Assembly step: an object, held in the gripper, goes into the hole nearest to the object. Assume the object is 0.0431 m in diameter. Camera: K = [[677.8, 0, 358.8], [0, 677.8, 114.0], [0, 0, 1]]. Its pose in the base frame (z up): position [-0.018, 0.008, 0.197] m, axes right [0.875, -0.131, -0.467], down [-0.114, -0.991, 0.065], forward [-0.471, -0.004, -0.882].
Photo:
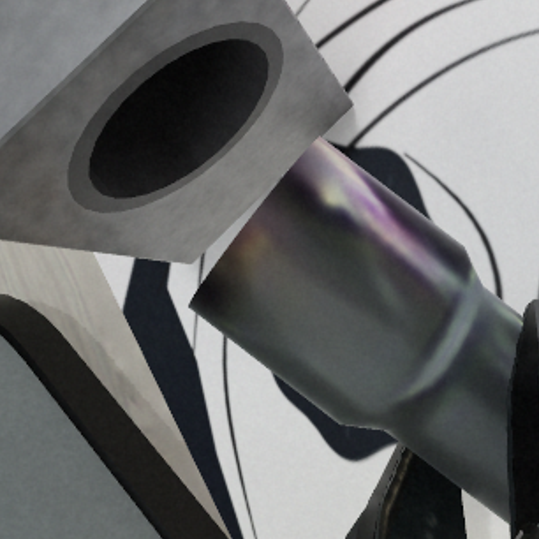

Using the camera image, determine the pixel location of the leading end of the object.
(257,219)
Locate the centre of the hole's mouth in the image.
(186,122)
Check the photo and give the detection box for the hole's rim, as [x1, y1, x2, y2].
[89, 39, 268, 198]
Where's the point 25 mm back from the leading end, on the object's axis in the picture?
(353,293)
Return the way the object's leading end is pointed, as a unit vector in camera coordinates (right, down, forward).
[-0.80, -0.60, 0.03]
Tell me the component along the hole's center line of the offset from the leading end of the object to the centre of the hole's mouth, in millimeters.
27.8 mm
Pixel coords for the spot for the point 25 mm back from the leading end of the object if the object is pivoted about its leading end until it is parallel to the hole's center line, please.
(338,310)
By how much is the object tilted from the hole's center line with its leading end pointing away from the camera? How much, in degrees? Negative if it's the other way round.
-15
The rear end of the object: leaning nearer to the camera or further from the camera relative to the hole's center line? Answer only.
Further
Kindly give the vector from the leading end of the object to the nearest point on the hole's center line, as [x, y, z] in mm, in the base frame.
[1.5, 1.3, -1.6]
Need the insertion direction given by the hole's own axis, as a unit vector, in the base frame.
[-0.67, 0.75, 0.00]
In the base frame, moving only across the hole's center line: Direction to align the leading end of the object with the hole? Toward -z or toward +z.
-z
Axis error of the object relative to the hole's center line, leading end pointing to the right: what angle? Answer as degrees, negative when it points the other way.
-10
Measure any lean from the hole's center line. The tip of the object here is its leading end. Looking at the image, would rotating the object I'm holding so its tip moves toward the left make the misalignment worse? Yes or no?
Yes
